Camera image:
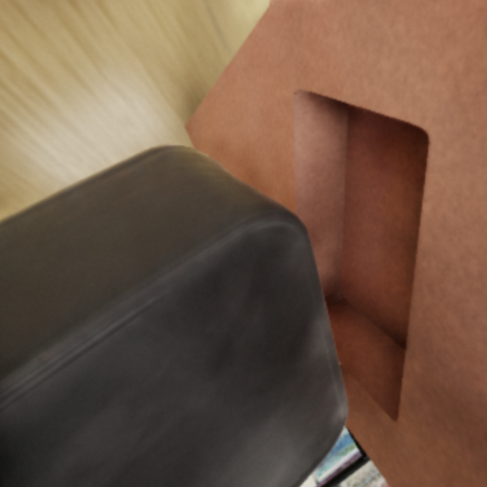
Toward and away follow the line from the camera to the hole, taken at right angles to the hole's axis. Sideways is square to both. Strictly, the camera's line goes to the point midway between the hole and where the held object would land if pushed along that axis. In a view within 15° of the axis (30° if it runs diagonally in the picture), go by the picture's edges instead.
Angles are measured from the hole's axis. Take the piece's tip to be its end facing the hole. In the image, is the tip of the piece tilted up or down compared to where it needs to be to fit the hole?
up
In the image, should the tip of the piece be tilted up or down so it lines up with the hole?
down
